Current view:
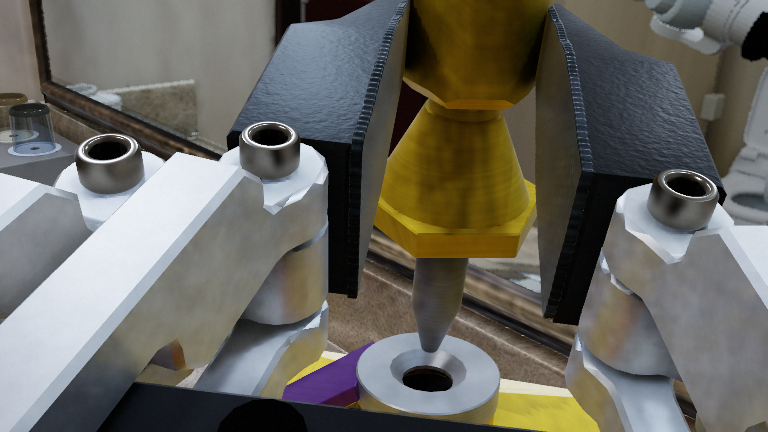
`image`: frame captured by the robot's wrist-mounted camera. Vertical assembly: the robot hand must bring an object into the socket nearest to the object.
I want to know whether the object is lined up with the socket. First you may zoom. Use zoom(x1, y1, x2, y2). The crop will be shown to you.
zoom(300, 190, 540, 430)
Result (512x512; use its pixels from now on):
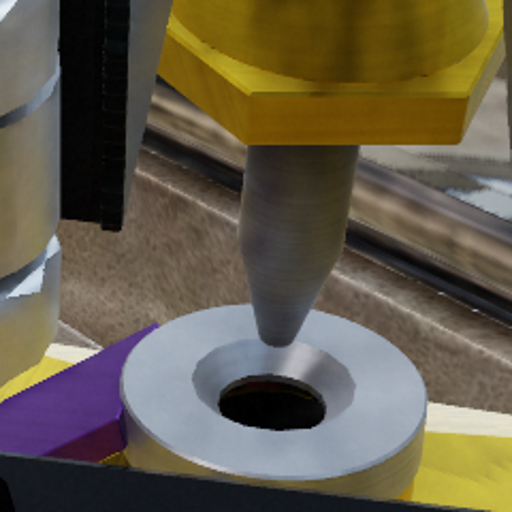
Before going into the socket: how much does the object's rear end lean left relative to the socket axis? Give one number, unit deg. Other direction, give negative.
-3.2
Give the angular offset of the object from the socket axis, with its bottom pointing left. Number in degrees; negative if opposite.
+3.2
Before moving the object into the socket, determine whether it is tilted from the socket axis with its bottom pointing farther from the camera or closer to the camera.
Farther
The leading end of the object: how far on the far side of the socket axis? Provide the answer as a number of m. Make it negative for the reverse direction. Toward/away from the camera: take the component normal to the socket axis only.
+0.0016
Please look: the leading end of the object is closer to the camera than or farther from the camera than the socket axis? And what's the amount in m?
Farther, 0.0016 m
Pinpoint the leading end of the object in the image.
[276, 334]
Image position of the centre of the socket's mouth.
[273, 382]
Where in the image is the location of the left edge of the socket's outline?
[198, 376]
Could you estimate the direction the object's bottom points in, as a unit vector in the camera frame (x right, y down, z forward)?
[-0.07, 0.85, 0.52]
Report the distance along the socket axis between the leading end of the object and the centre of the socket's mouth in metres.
0.0044 m
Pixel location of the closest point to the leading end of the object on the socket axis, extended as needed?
[276, 343]
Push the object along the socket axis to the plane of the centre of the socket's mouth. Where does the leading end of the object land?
[274, 373]
